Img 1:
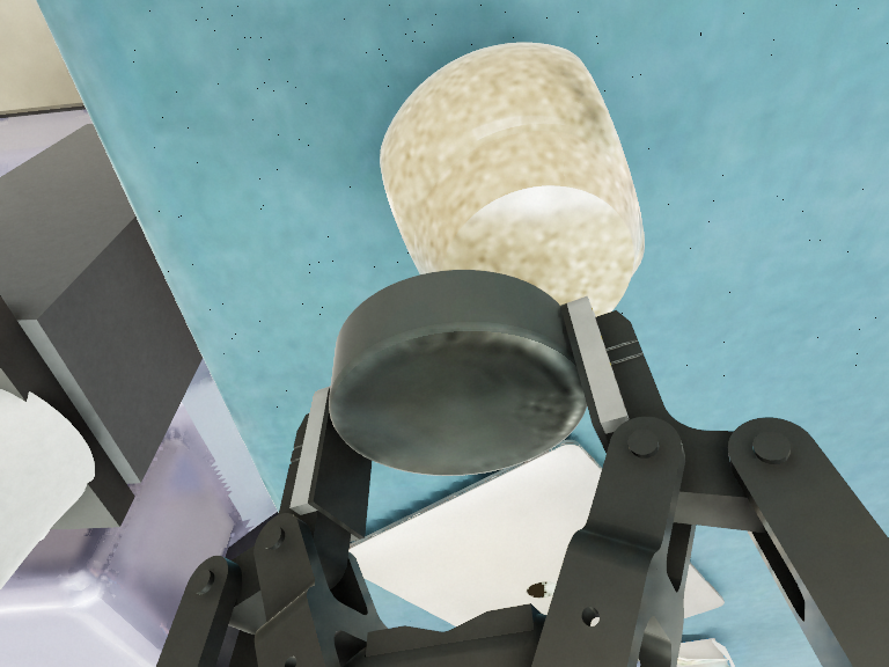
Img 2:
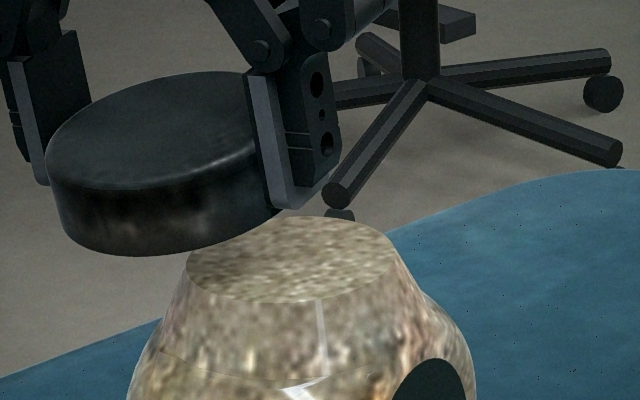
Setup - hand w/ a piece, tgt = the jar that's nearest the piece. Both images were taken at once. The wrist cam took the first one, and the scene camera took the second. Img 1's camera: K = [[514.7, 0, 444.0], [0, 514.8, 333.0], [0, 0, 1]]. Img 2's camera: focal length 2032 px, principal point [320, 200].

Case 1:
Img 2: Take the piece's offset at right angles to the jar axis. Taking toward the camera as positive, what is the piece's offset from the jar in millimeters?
-12.4 mm

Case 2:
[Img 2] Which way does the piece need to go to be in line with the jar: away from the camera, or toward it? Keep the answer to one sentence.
It needs to go toward the camera.

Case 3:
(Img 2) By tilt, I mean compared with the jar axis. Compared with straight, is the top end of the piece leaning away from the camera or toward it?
Toward

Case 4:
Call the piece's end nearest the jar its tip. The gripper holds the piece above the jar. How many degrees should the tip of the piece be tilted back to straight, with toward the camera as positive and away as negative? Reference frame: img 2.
+5°

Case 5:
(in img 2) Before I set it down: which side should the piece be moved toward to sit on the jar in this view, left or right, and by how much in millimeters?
Right, 25.8 millimeters

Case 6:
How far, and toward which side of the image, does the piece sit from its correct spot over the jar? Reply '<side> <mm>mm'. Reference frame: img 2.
left 25.8mm

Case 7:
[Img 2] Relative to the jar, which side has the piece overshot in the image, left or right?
Left

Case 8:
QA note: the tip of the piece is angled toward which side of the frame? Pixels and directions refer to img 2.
Right
